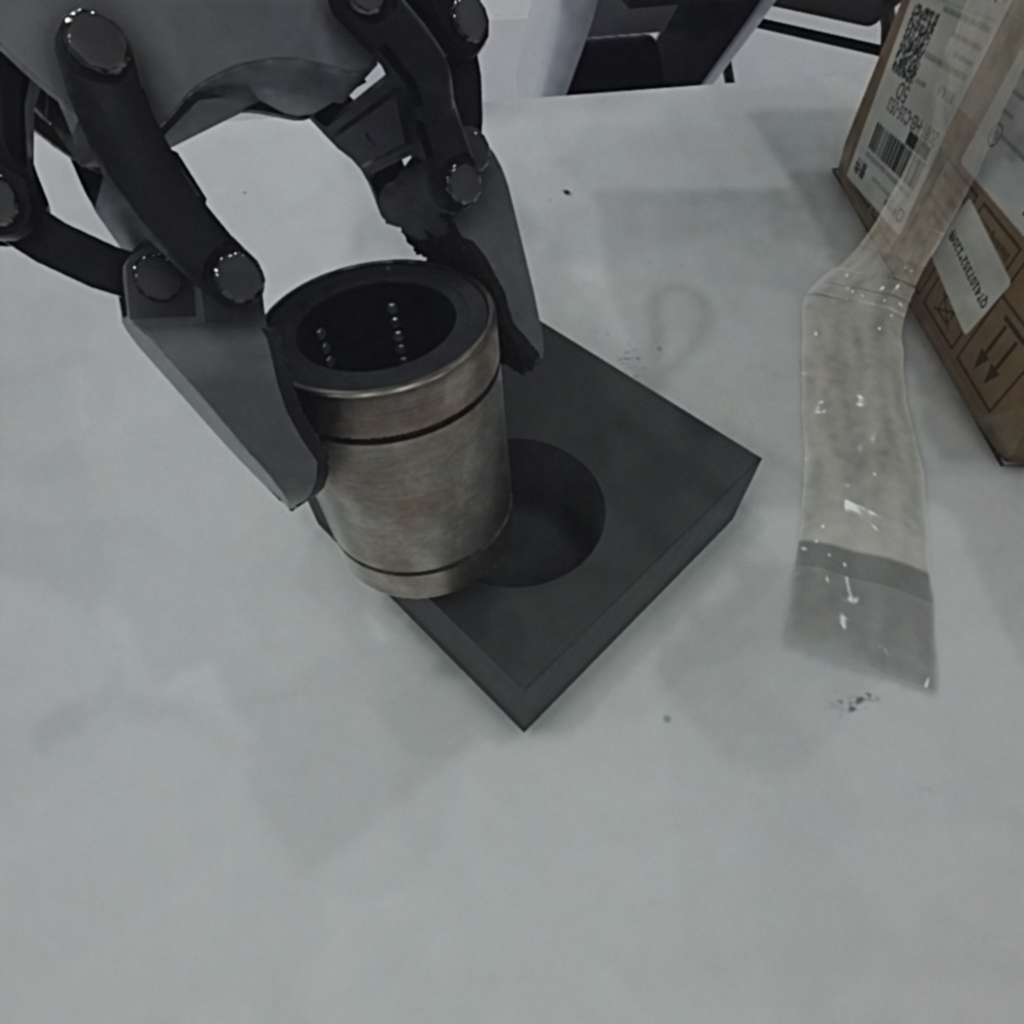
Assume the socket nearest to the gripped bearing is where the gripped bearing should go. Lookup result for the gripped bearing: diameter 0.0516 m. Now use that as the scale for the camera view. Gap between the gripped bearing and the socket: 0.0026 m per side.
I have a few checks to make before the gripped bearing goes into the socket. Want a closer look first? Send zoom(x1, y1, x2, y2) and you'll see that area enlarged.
zoom(110, 200, 670, 760)
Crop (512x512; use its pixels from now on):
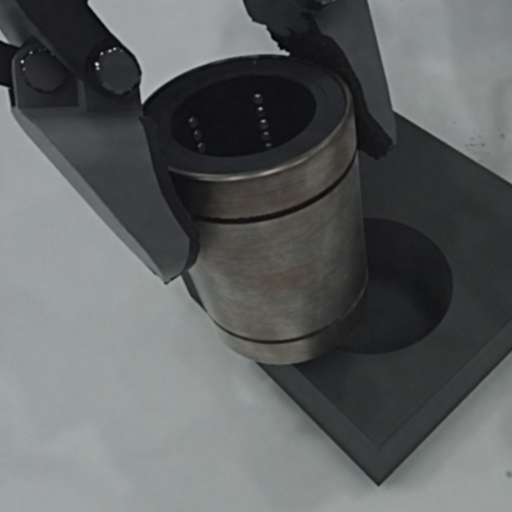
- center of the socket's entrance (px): (369, 280)
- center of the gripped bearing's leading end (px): (290, 297)
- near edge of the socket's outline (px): (380, 353)
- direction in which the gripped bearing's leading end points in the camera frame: [0.06, 0.65, 0.76]
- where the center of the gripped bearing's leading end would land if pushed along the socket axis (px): (291, 303)
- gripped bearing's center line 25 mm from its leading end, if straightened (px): (280, 249)

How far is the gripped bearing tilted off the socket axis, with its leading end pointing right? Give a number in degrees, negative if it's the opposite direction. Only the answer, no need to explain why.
2

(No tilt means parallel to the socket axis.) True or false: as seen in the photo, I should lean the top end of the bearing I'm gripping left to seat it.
False

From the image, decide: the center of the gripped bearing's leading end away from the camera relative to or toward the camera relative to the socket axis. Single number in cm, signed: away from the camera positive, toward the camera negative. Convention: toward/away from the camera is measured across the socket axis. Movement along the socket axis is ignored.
-0.6

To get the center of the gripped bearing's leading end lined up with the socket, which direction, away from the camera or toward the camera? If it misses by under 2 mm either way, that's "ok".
away

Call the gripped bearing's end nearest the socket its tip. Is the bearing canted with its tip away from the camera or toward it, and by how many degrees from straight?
Tip toward the camera, 5°

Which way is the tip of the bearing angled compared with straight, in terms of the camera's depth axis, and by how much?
Toward the camera, 5°
